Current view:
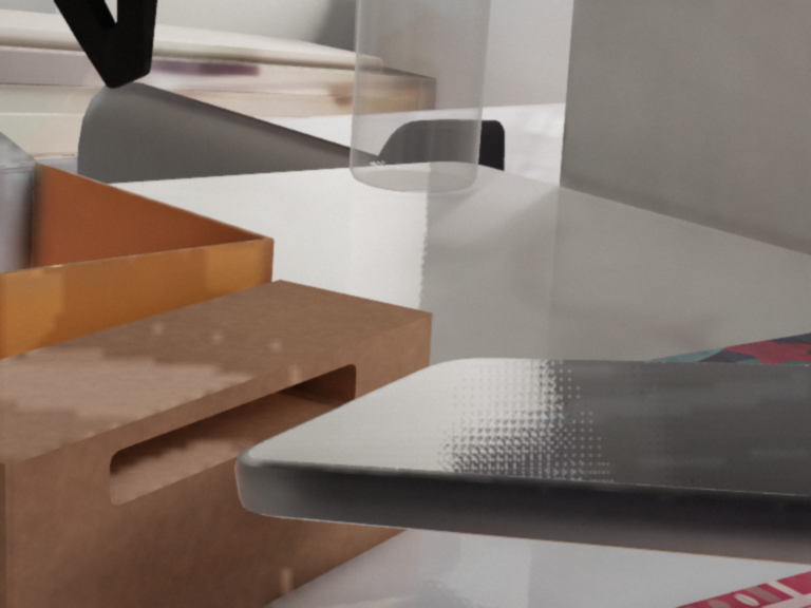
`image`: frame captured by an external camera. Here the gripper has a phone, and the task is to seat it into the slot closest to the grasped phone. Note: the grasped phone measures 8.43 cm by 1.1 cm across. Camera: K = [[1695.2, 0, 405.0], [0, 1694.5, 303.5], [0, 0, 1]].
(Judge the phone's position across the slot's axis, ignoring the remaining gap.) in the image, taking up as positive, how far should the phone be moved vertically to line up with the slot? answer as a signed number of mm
-5.8 mm

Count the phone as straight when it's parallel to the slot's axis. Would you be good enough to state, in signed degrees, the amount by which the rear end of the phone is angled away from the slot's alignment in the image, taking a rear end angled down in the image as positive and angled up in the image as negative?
-9.7°

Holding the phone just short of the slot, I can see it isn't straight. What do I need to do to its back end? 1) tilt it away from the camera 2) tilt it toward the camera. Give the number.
1

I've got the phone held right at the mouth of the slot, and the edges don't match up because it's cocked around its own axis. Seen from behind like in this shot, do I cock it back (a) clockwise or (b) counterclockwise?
a

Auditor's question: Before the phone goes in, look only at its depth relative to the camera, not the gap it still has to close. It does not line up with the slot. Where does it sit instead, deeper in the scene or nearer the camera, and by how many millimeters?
Nearer the camera, 2.9 mm

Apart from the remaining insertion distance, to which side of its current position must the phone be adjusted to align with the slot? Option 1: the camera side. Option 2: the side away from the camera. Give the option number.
2
